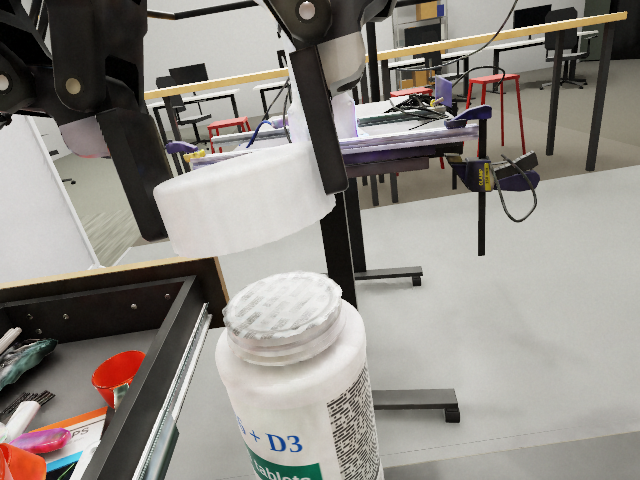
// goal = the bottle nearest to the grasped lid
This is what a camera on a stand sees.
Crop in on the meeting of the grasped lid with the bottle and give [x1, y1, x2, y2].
[100, 130, 400, 430]
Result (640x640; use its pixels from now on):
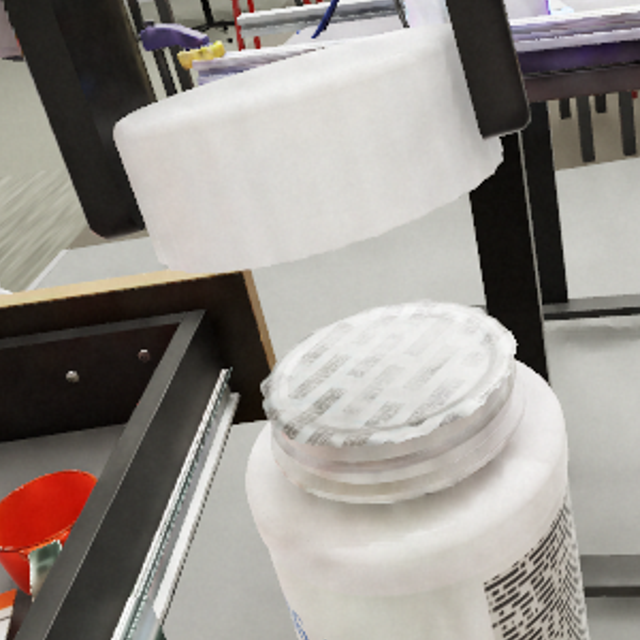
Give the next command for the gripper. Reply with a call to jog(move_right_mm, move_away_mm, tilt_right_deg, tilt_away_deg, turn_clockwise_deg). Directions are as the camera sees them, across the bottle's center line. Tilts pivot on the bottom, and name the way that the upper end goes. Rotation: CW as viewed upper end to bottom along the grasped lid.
jog(2.2, -2.2, 5, -7, 0)
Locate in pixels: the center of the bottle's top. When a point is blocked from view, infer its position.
(387, 361)
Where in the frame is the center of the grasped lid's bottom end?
(334, 198)
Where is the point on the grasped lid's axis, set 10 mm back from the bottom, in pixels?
(312, 133)
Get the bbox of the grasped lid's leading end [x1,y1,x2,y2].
[159, 140, 503, 274]
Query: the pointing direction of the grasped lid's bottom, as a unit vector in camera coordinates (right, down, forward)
[0.25, 0.92, 0.31]
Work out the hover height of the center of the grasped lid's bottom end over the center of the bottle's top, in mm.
28.0
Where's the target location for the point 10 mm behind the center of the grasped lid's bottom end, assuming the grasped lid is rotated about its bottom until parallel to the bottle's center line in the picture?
(318, 133)
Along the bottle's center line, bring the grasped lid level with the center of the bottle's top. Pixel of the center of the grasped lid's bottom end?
(372, 357)
